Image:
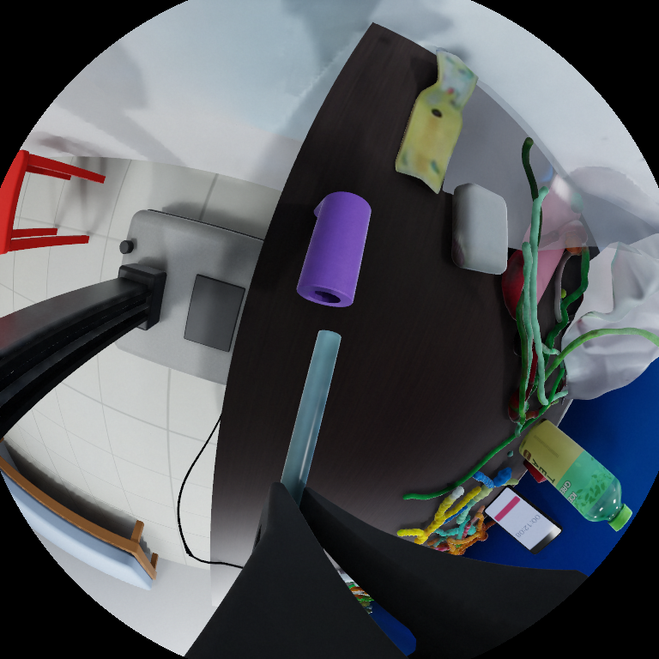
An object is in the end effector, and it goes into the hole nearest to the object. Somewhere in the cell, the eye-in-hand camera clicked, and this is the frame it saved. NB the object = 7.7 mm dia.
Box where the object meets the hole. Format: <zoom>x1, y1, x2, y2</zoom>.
<zoom>260, 270, 430, 440</zoom>
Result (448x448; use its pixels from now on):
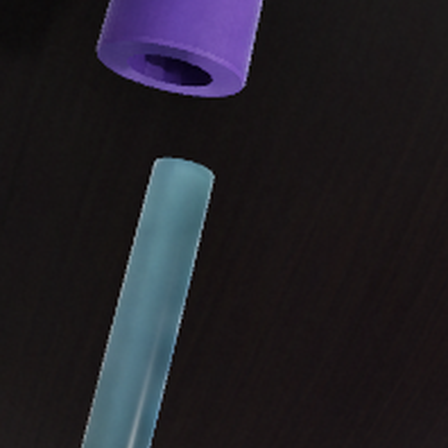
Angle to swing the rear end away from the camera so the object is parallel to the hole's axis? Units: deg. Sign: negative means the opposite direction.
9
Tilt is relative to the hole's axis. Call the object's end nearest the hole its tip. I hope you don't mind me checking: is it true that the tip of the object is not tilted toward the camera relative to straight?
Yes
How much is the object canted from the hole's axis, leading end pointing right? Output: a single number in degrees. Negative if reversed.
1
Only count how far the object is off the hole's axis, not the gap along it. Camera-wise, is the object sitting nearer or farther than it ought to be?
nearer
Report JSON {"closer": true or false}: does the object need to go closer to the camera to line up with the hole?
{"closer": false}
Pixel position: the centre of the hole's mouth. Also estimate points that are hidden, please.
[169, 71]
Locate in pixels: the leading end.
[184, 169]
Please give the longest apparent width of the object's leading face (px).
61
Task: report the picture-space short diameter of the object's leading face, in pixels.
19
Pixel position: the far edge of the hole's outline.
[167, 83]
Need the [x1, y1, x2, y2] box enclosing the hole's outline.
[126, 54, 213, 86]
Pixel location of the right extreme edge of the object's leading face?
[214, 177]
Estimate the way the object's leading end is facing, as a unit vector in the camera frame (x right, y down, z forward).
[0.23, -0.92, 0.33]
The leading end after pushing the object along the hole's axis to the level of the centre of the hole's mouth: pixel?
[205, 75]
